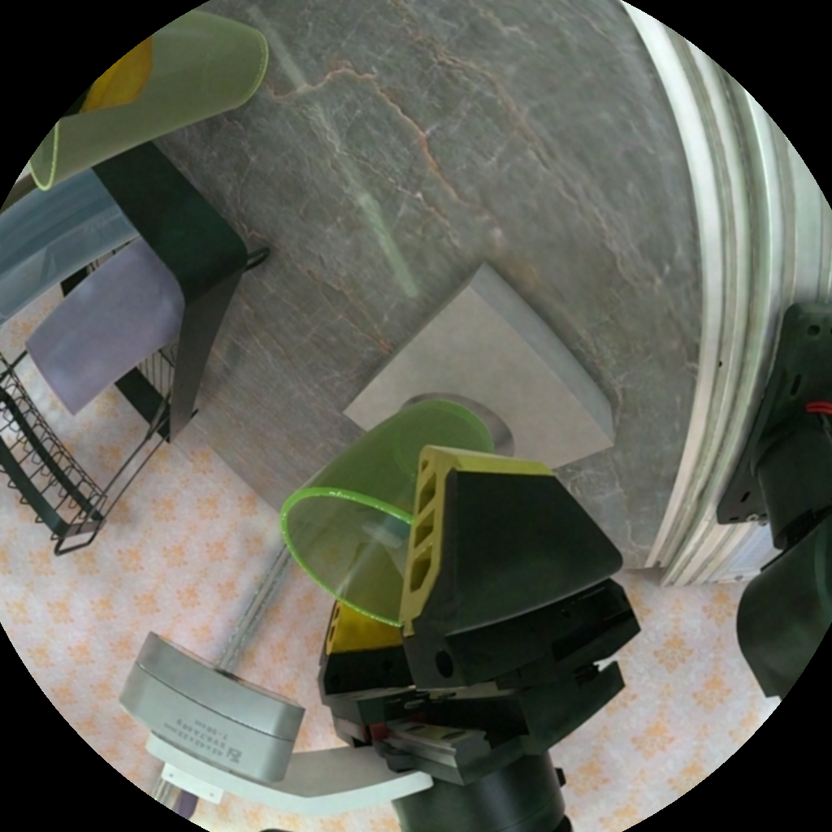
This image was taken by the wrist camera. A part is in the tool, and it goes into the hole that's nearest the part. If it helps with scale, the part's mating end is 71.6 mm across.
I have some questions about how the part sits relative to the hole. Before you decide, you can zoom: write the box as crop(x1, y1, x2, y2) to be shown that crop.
crop(320, 300, 710, 690)
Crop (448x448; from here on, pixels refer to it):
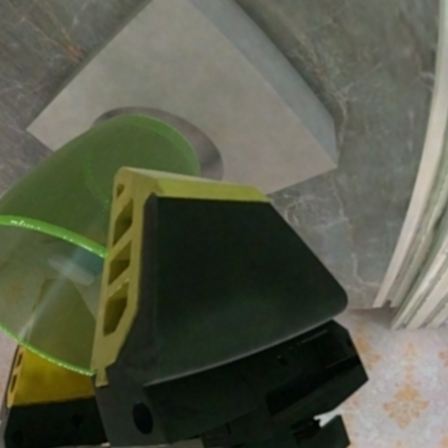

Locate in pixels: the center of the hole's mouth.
(153, 161)

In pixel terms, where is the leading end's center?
(140, 169)

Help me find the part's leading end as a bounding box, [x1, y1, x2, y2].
[83, 113, 200, 217]

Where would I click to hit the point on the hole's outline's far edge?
(138, 195)

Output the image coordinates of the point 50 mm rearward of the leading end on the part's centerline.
(104, 236)

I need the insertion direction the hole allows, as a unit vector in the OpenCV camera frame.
[0.36, -0.69, 0.63]

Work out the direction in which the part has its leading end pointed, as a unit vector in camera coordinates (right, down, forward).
[0.35, -0.45, 0.82]

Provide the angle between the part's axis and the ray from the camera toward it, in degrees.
37 deg

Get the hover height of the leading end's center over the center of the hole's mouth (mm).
9.1 mm

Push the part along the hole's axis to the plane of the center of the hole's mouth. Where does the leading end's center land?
(145, 156)

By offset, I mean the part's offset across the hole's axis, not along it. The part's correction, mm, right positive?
4.5 mm

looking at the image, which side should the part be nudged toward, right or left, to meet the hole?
right

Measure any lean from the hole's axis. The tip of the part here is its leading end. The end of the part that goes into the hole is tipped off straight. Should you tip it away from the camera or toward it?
toward

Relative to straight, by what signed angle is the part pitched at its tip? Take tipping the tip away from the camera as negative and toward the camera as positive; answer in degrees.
-17°

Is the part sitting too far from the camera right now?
No

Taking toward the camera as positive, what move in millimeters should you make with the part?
-1.5 mm
